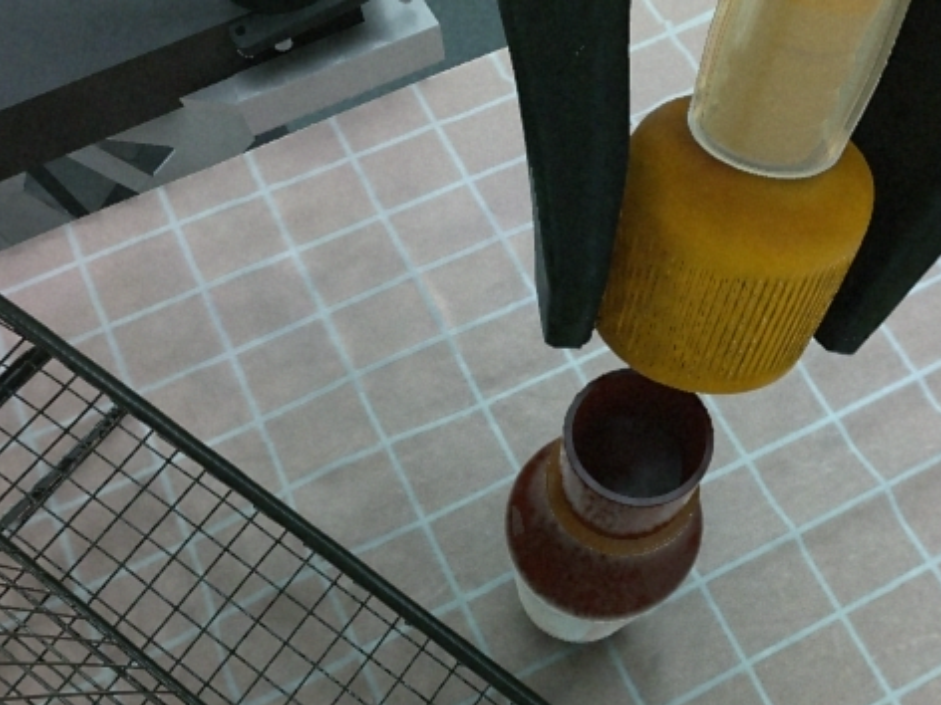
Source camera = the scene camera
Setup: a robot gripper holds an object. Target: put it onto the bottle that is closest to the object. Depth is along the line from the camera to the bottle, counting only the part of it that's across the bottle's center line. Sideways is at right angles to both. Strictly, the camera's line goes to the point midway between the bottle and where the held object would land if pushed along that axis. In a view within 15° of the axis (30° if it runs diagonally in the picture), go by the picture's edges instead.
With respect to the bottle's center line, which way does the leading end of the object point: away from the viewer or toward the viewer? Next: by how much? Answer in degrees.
14 deg toward
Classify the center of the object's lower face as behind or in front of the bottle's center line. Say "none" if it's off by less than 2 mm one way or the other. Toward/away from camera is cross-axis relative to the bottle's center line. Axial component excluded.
Behind
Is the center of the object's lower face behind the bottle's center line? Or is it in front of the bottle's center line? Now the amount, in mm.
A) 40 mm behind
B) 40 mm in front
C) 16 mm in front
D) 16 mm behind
D
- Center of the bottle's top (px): (639, 434)
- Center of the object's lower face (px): (696, 313)
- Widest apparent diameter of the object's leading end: 221 px
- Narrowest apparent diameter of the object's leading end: 145 px
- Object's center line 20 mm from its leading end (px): (757, 155)
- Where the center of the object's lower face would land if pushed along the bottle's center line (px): (680, 351)
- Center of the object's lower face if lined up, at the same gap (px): (650, 404)
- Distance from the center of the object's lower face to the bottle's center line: 17 mm
